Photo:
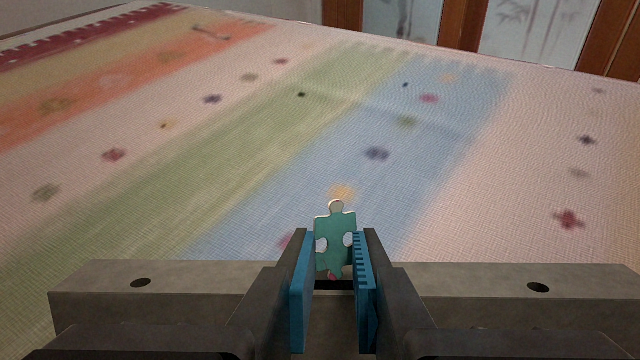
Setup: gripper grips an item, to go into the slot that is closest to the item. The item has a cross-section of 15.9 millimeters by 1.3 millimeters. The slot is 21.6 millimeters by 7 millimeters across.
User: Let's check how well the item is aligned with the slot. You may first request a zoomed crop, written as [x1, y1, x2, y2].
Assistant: [270, 180, 410, 320]
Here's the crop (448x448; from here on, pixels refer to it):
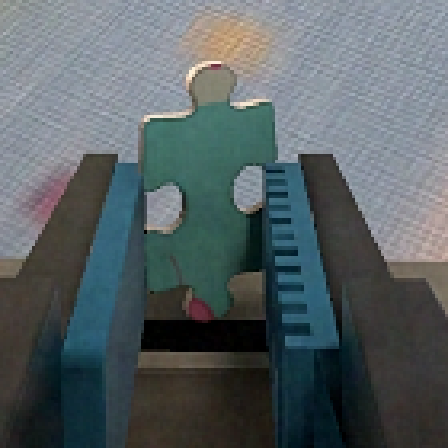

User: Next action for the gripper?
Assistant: Twist the item 25 degrees clockwise, as seen from its rear end. Then guide it straight in.

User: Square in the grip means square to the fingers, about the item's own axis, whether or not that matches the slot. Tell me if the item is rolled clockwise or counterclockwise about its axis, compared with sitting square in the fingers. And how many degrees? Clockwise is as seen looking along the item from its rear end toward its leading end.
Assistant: Counterclockwise, 25 degrees

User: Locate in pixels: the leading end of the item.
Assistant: (208, 318)

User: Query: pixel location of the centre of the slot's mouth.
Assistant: (204, 335)

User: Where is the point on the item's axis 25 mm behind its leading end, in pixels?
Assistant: (207, 102)

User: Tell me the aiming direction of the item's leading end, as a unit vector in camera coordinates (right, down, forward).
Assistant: [0.01, 0.97, 0.25]

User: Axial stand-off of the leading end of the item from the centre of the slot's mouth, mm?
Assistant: 2 mm

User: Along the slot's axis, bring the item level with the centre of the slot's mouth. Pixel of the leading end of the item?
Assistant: (208, 335)

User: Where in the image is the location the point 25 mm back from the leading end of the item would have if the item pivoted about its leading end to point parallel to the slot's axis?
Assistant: (207, 103)

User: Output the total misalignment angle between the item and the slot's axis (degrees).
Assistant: 1 degree
